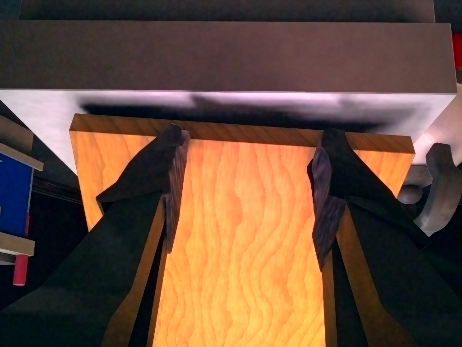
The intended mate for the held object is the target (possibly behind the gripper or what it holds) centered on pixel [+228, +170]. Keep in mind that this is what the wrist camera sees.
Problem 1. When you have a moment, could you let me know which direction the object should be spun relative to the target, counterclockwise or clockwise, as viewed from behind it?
Counterclockwise
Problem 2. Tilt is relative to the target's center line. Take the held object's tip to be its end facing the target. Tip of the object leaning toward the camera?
No
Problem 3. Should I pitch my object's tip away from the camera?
No.
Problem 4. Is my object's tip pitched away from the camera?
Yes.
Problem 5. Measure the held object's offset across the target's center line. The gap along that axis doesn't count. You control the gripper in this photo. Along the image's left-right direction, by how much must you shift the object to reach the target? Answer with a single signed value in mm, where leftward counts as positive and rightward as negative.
+1.1 mm
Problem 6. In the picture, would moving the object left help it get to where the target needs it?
Yes
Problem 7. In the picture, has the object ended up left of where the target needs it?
No
